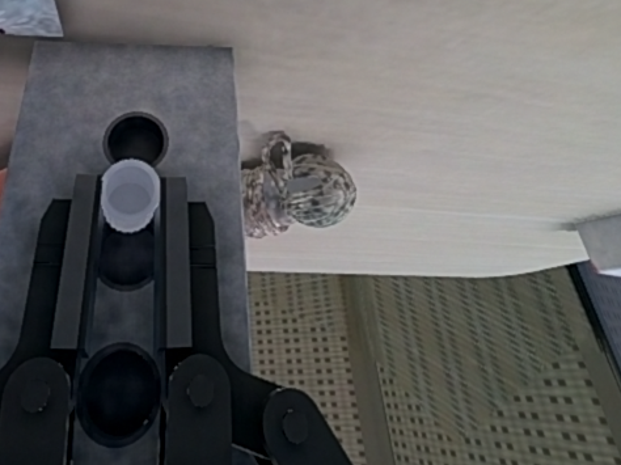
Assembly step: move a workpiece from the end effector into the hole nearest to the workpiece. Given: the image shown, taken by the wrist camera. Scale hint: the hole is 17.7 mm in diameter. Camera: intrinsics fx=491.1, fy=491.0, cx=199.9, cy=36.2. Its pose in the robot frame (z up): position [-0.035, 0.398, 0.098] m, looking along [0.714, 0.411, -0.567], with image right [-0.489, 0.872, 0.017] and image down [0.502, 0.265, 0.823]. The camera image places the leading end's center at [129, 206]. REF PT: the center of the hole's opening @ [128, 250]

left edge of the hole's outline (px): [95, 249]
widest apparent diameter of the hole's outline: 70 px
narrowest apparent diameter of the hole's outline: 64 px
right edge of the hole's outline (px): [161, 250]
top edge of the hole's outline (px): [131, 216]
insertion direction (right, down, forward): [-0.08, 0.57, 0.82]

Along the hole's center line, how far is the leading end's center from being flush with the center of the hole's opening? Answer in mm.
Hard to tell from nearly end-on: roughly 4 to 20 mm. A look from the side would help.
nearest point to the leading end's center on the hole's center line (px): [126, 242]
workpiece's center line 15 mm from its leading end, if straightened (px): [126, 188]

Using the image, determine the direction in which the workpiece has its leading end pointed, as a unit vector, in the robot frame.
[0.93, 0.37, -0.04]

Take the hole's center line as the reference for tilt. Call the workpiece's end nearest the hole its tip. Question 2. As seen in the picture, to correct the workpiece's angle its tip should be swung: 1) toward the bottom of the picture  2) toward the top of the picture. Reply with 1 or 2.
1

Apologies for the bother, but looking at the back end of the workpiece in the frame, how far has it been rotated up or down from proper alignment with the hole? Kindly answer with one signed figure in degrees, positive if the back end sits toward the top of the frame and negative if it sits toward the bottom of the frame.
-2°

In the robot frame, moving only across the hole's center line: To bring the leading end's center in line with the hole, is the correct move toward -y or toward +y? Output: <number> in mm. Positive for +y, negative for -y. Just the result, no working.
0

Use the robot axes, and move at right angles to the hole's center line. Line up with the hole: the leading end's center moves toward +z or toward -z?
+z

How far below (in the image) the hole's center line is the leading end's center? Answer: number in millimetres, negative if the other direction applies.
-9

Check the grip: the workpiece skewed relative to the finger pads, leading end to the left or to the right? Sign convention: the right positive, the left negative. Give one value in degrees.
0

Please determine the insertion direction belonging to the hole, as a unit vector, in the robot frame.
[0.91, 0.42, 0.00]

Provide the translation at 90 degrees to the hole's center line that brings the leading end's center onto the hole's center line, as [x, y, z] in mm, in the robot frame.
[0.0, 0.0, 9.2]
